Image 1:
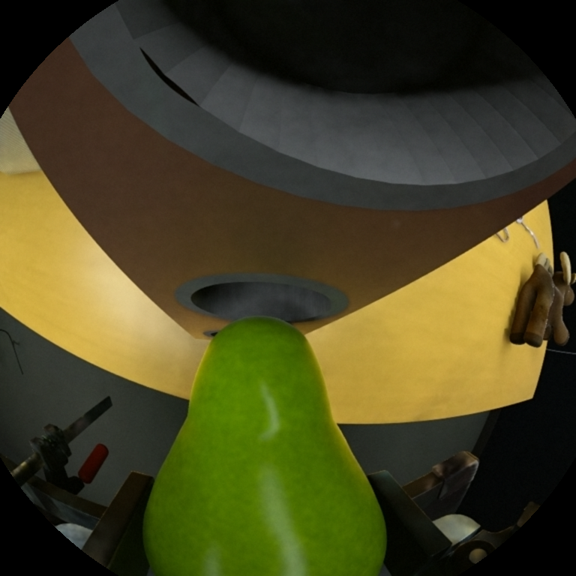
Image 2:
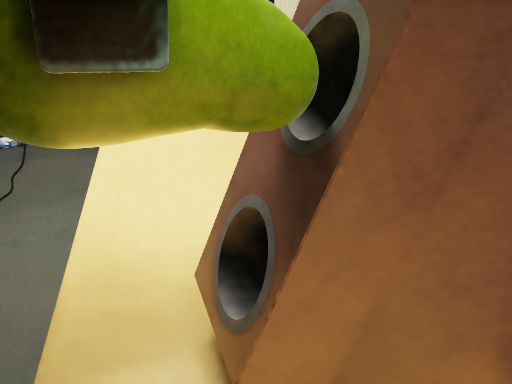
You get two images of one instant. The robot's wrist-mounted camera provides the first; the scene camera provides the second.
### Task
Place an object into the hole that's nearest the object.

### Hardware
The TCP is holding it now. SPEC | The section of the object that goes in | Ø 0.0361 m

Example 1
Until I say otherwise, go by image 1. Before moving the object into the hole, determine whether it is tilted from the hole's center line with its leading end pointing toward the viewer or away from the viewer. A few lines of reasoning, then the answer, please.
Leading end at (261, 319)
50 mm back along its center line: (262, 492)
If it were straight, that would be at (259, 488)
The difference has a component of 4.1 px toward the viewer
At about 1.63 px/mm, that's 4.1 / 1.63 = 2.5 mm
Its back end leans asin(2.5 / 50) = 3° that way, so its leading end points away from the viewer
Answer: away
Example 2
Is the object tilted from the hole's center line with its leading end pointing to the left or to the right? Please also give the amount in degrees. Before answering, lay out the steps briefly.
Leading end at (261, 319)
50 mm back along its center line: (262, 492)
If it were straight, that would be at (259, 488)
The difference has a component of 2.8 px to the right
At about 3.64 px/mm, that's 2.8 / 3.64 = 0.8 mm
Its back end leans asin(0.8 / 50) = 1° that way, so its leading end points to the left
Answer: left, 1°
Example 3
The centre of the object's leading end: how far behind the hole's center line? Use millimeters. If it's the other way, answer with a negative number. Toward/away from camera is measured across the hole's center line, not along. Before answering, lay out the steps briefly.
Image 1: leading end at (261, 319), hole at (261, 307)
Image 2: leading end at (306, 90), hole at (318, 76)
Let g be the gap along the axis, d the offset away from image 1's camera, and s the offset to the right in image 1
s ≈ 0.0 mm
In image 1 it looks 3.5 mm out along the axis: 0.97 g + 0.26 d = 3.5
In image 2 it looks 4.7 mm across the axis (down is positive): 1.0 d + 0.02 s = 4.7
Solving: g = 2.3 mm, d = 4.7 mm
Answer: +4.7
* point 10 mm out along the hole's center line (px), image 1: (260, 345)
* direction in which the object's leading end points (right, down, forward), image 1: [-0.01, -0.92, 0.38]
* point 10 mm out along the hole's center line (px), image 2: (288, 66)
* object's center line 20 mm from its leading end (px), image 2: (244, 67)
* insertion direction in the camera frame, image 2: [0.88, 0.18, 0.43]
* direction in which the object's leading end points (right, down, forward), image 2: [0.86, 0.22, 0.46]
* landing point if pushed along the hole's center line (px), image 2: (313, 92)
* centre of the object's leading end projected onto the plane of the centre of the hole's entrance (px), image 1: (261, 311)
